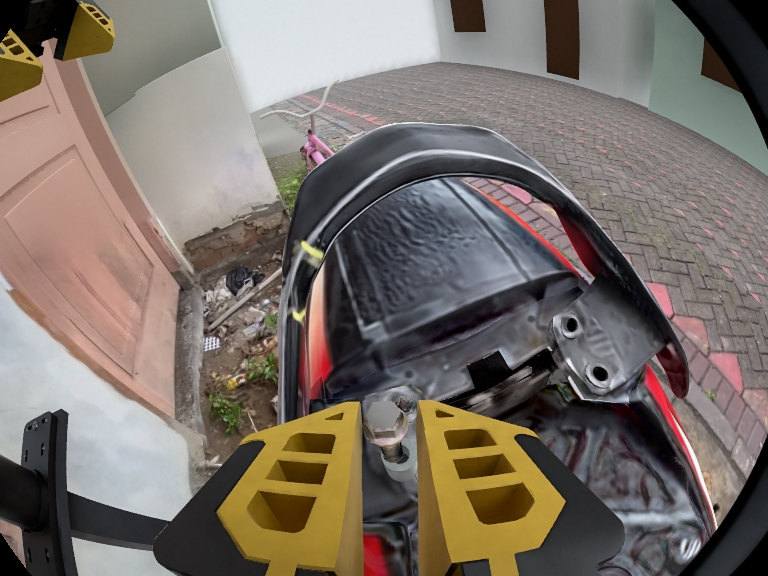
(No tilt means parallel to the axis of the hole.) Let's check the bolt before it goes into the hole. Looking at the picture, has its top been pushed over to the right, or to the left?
Left
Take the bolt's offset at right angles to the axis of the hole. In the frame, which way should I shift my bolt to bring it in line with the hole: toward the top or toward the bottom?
top
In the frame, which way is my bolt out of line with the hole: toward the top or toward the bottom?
bottom
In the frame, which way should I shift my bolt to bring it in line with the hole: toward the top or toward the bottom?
top
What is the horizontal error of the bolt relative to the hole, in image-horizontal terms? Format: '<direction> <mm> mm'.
left 1.4 mm
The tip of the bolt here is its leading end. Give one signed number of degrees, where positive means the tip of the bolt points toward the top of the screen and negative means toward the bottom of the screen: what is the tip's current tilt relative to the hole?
-12
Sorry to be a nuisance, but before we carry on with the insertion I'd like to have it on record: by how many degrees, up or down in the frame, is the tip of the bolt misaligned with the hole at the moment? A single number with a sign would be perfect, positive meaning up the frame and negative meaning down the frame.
-12°
